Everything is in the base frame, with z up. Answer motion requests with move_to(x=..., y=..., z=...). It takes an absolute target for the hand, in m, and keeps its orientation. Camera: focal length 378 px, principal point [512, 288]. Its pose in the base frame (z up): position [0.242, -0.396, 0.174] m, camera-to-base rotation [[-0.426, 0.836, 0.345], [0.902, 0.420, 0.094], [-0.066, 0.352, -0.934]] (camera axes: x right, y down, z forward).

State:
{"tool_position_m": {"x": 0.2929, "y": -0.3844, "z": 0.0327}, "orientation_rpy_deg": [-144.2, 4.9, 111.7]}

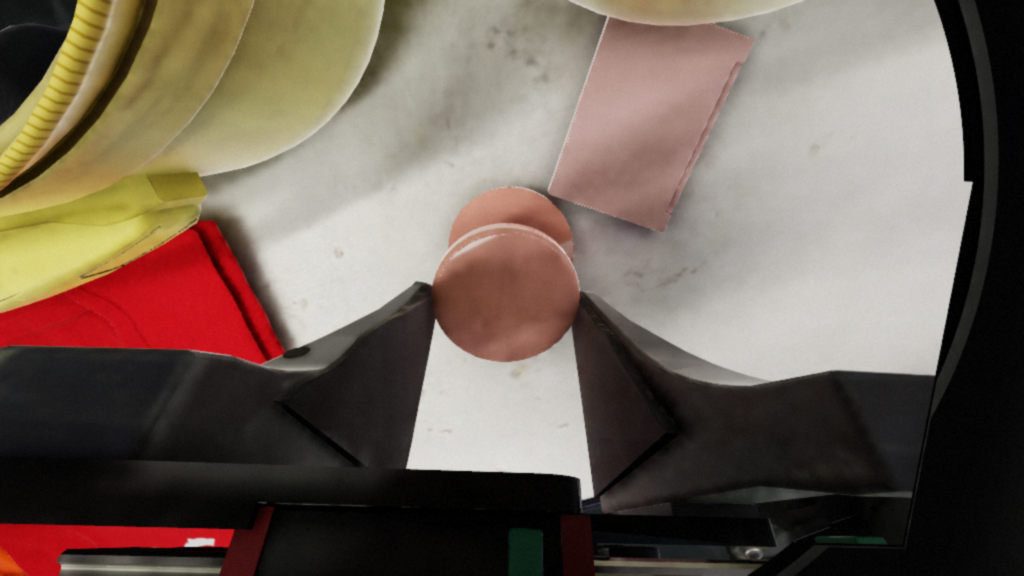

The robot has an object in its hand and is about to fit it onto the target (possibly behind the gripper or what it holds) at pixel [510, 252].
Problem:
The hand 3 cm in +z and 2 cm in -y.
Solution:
move_to(x=0.2929, y=-0.4044, z=0.0627)
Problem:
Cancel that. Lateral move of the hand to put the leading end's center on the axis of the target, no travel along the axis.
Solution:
move_to(x=0.2837, y=-0.3886, z=0.0327)
